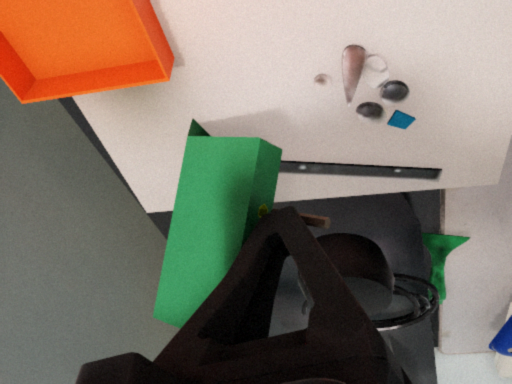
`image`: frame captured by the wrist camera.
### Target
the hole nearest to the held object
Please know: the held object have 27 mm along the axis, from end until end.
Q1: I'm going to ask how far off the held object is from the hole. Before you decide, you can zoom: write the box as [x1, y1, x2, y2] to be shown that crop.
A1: [240, 160, 360, 280]
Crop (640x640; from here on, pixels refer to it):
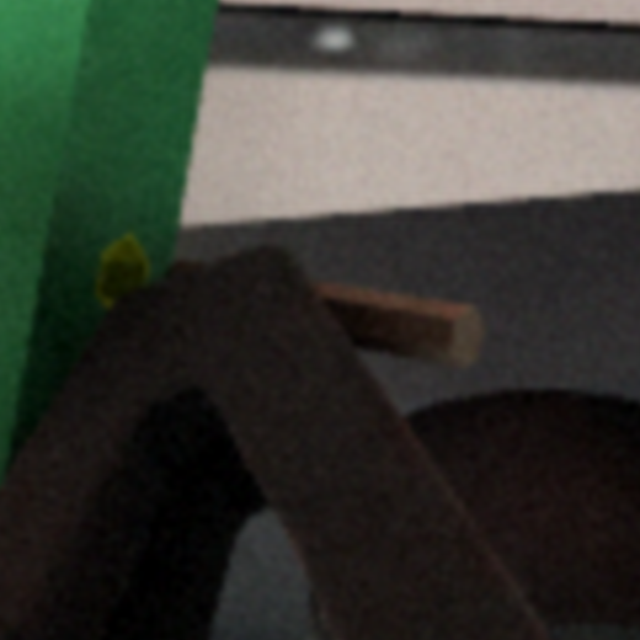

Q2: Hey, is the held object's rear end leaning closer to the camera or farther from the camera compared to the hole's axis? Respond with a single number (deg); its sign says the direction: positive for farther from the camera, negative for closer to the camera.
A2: -7

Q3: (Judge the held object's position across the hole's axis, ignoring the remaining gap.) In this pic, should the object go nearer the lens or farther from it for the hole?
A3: Nearer

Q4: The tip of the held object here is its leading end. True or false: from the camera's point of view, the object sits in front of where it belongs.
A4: False
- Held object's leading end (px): [176, 286]
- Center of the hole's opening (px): [123, 276]
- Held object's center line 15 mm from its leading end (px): [331, 313]
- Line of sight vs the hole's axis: 56 degrees
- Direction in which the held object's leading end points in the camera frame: [-0.73, -0.10, 0.68]
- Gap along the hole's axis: 2.4 mm
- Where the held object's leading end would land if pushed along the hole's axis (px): [151, 282]
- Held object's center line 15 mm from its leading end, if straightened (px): [345, 311]
